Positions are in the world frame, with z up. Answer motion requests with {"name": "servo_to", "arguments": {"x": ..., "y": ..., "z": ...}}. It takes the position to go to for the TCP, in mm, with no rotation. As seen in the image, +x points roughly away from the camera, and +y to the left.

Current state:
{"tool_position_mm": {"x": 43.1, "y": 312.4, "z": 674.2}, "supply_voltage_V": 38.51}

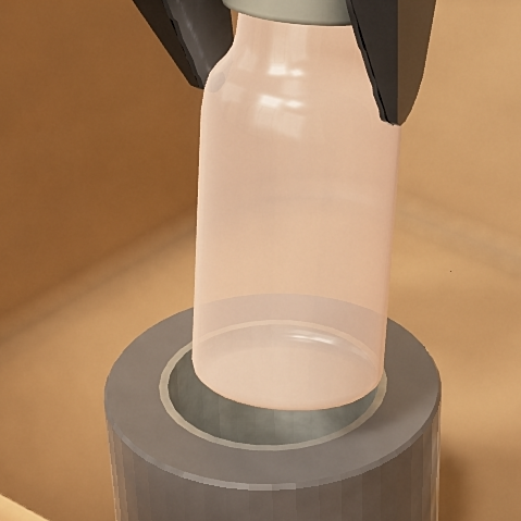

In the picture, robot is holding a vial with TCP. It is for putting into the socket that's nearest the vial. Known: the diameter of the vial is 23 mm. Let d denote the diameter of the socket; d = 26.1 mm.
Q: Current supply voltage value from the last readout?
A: 38.51 V
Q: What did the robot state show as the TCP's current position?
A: {"x": 43.1, "y": 312.4, "z": 674.2}
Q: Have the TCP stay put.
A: {"name": "servo_to", "arguments": {"x": 43.1, "y": 312.4, "z": 674.2}}
